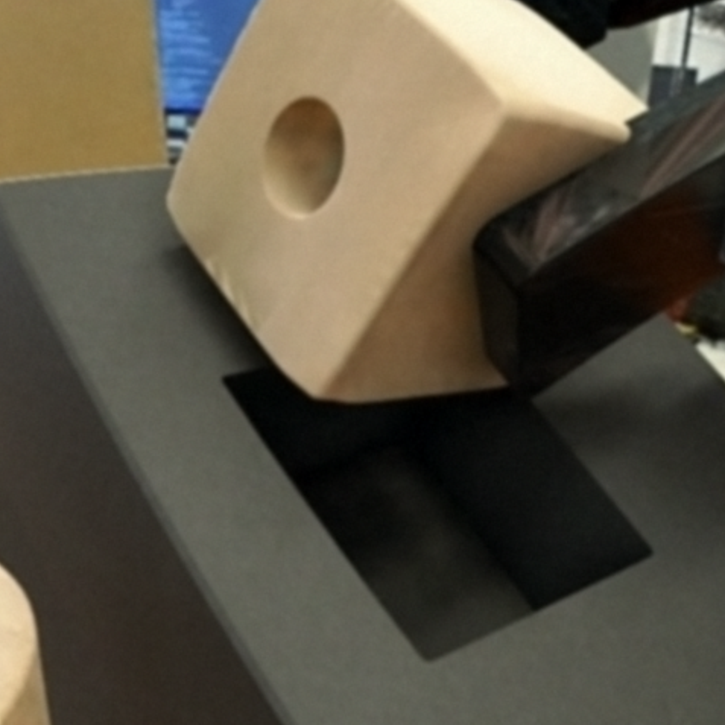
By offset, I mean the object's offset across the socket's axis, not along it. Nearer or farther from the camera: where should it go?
nearer
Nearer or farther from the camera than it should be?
farther
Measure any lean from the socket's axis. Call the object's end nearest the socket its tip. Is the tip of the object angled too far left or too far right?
Too far left
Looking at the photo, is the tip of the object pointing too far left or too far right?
It's pointing too far left.
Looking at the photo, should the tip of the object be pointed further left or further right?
It should be pointed further right.
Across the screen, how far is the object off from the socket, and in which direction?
16.3 mm to the left
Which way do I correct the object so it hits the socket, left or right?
right
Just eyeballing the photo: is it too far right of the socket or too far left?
It's too far left.
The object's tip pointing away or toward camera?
toward
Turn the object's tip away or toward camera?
away
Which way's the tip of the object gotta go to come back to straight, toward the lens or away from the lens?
Away
